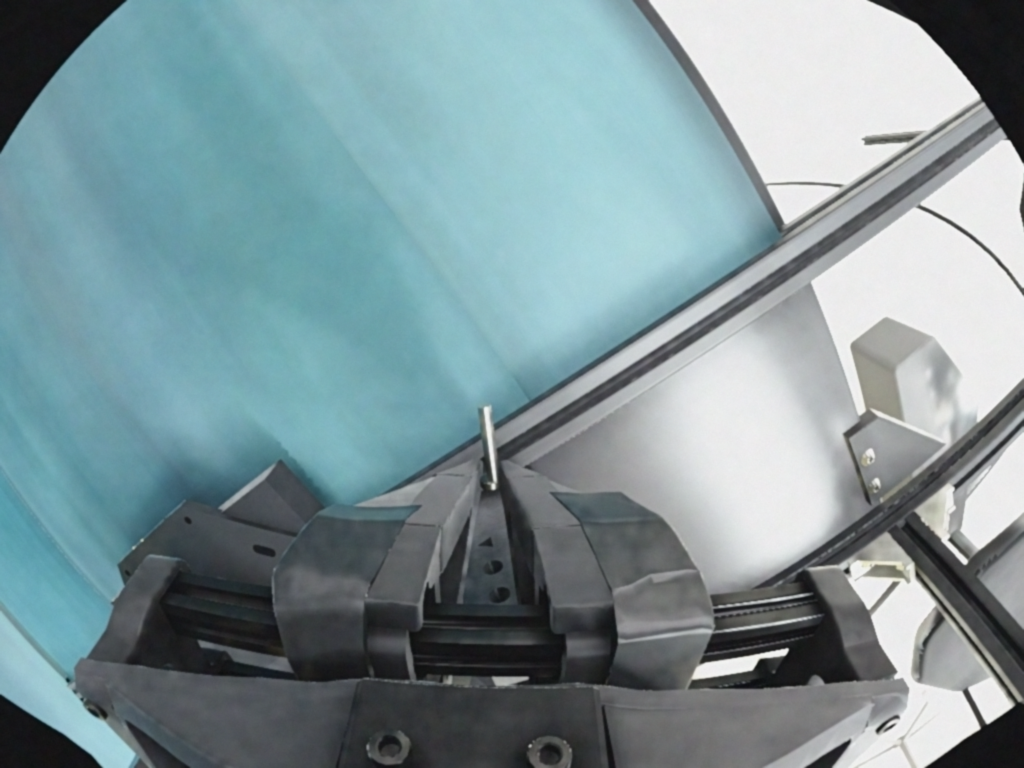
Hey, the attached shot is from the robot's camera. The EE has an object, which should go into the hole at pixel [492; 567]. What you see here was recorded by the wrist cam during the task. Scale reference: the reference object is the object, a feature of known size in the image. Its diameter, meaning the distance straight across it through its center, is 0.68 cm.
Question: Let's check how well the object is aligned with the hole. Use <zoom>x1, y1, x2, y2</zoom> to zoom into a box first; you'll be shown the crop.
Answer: <zoom>390, 390, 620, 620</zoom>
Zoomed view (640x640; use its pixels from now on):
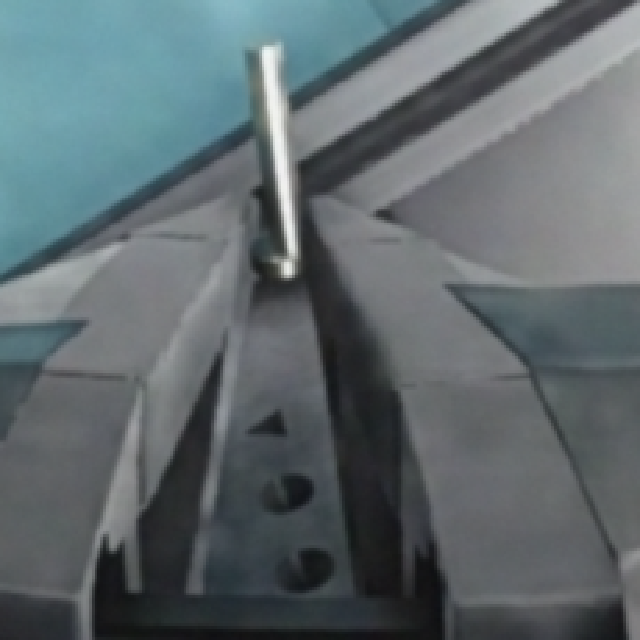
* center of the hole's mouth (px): (285, 493)
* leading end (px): (281, 266)
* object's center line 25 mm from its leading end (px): (253, 69)
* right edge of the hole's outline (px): (314, 484)
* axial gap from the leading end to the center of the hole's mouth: 30.5 mm
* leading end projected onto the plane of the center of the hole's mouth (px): (344, 461)

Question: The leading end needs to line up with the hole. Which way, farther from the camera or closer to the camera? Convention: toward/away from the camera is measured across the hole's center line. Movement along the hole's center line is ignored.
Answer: closer

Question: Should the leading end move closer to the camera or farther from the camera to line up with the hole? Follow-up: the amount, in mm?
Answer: closer, 2.4 mm

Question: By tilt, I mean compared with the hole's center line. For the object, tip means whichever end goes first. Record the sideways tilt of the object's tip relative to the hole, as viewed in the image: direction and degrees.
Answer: Left, 8°

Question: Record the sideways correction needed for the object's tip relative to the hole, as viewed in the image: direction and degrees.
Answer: Right, 8°

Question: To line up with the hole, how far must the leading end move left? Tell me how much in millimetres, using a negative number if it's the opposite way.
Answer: 8.3
